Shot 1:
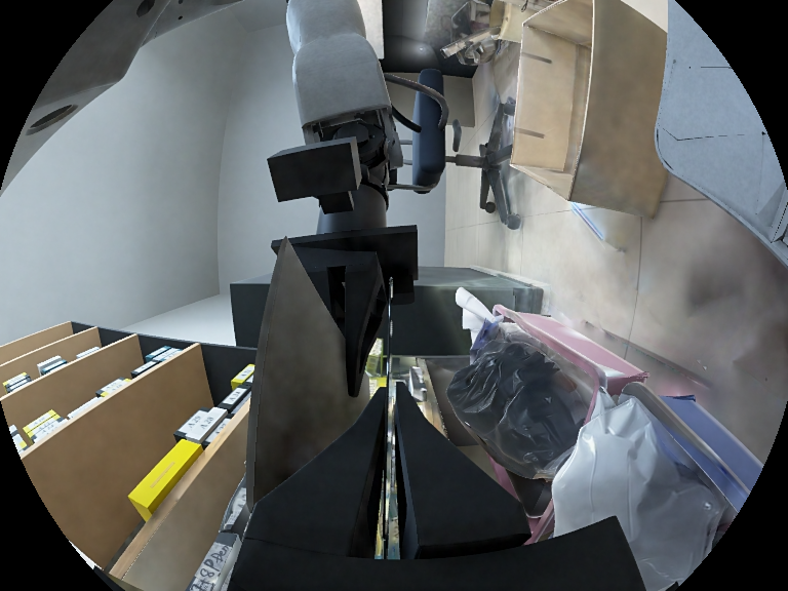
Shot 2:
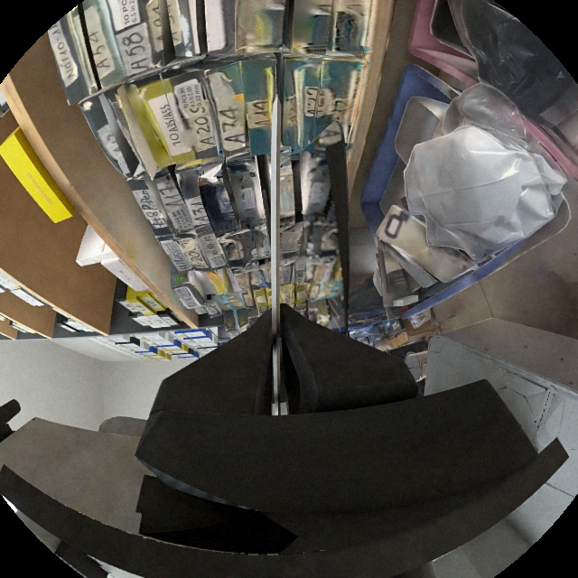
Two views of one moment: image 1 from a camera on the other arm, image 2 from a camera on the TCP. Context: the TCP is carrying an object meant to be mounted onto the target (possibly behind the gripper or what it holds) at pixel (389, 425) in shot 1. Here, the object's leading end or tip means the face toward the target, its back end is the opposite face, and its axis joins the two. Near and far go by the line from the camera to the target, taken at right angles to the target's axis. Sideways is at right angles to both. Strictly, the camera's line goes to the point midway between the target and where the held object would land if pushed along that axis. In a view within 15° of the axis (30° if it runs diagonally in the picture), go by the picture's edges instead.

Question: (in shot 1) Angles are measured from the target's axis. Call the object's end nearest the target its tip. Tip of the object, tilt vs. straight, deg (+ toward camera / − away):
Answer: 5°
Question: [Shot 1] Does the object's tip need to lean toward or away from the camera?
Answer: It needs to lean away from the camera.
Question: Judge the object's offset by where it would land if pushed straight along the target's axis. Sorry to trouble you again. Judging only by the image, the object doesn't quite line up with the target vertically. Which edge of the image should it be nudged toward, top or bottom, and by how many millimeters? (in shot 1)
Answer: Bottom, 9.5 mm
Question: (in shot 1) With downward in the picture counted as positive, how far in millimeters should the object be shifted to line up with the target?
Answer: +9.5 mm
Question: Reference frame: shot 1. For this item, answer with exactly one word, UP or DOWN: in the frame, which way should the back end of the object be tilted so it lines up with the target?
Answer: UP
